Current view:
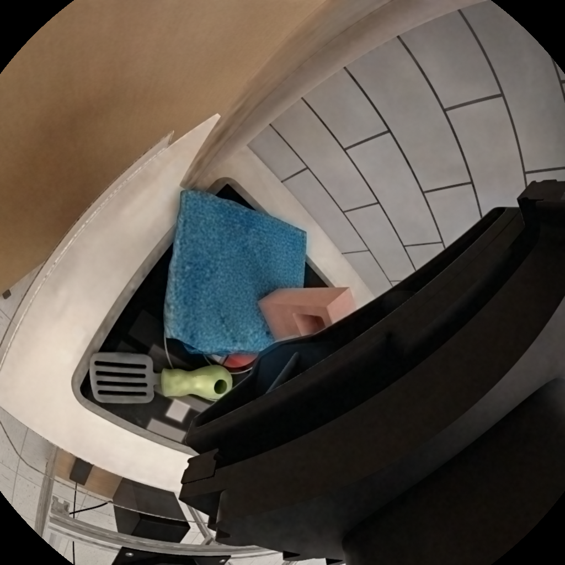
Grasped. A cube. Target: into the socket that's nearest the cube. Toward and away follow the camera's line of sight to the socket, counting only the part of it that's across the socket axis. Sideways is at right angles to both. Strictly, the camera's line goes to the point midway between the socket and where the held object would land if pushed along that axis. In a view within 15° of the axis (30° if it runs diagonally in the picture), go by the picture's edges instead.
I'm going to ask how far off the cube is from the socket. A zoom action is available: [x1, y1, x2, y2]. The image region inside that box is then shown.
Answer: [230, 290, 350, 410]
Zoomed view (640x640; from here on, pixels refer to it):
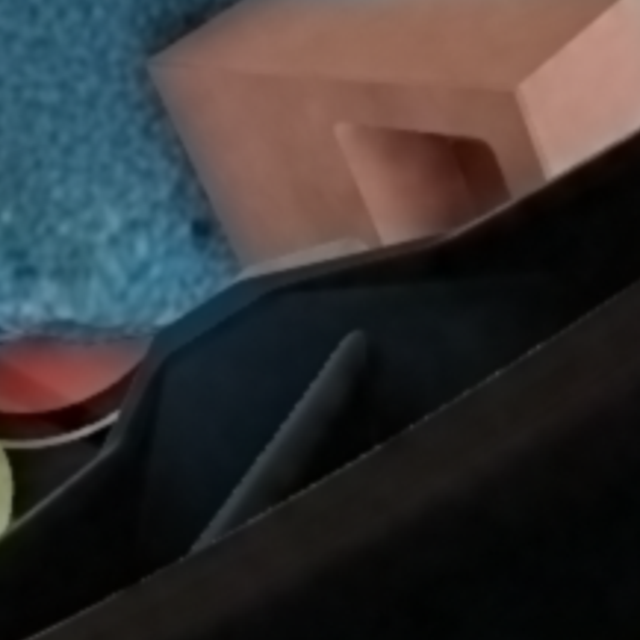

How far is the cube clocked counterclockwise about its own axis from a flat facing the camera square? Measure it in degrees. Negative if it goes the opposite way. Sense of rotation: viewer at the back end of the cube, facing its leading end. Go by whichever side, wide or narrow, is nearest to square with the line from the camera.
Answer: -21

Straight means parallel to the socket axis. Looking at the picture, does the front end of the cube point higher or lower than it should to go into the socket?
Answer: higher

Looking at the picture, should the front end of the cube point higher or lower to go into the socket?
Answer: lower

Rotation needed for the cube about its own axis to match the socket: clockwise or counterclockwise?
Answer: clockwise
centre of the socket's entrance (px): x=446, y=232
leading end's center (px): x=375, y=327
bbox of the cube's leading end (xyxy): [247, 226, 514, 409]
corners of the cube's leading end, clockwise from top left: x=247, y=261, x=356, y=226, x=514, y=396, x=390, y=409
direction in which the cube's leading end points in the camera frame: [0.58, -0.57, 0.58]
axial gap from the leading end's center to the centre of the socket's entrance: 13 mm
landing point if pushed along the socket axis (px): x=456, y=255
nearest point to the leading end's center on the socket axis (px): x=363, y=303
